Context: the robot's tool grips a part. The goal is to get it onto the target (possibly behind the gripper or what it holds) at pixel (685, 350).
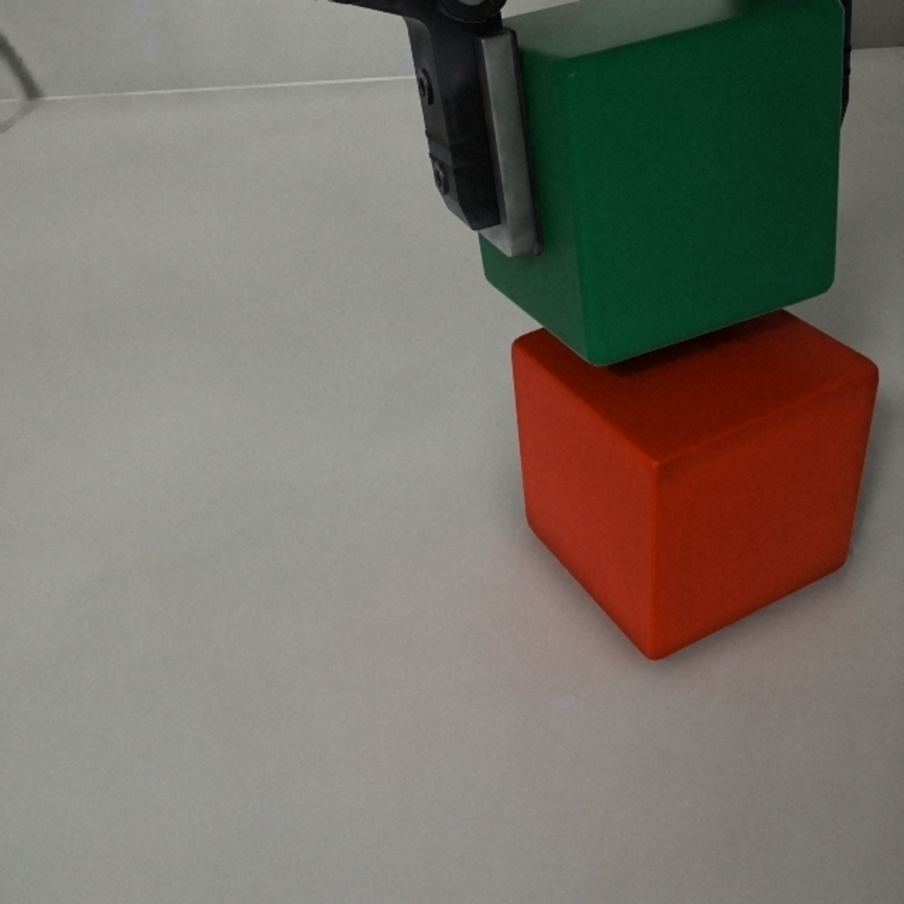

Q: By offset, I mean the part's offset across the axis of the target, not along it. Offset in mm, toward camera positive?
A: -12.5 mm
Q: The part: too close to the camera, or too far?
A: Too far
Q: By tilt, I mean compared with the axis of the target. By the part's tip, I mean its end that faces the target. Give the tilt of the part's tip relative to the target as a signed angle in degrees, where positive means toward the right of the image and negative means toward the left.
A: +3.5°
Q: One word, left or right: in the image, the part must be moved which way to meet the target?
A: right
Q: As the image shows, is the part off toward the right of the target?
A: No
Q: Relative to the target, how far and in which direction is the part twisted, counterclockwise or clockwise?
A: It's twisted 5.2° clockwise.
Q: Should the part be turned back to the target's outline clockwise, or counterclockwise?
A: counterclockwise
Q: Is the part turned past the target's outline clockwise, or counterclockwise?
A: clockwise
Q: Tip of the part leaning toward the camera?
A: Yes
